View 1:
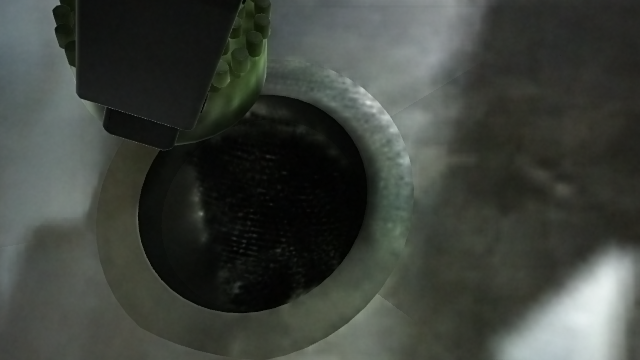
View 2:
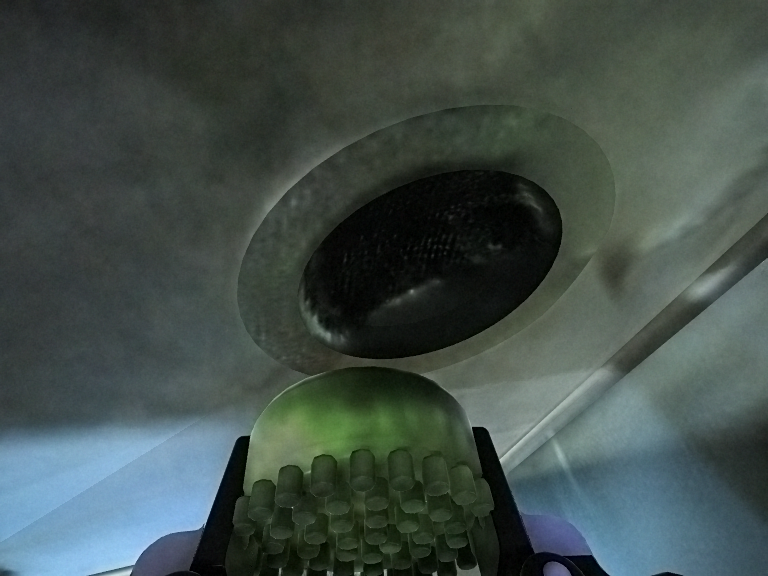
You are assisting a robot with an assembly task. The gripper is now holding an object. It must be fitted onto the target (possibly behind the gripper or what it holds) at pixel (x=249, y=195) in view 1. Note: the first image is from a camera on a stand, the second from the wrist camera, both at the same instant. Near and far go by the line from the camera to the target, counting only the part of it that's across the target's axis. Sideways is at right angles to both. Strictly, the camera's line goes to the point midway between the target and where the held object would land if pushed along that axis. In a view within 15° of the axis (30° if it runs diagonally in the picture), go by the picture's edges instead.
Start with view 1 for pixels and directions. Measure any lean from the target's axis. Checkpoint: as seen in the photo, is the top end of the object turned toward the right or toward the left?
right
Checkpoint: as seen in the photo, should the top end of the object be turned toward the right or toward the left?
left
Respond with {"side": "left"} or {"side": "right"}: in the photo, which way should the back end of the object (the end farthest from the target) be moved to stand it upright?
{"side": "left"}
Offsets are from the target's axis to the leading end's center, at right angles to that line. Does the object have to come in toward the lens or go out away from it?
in
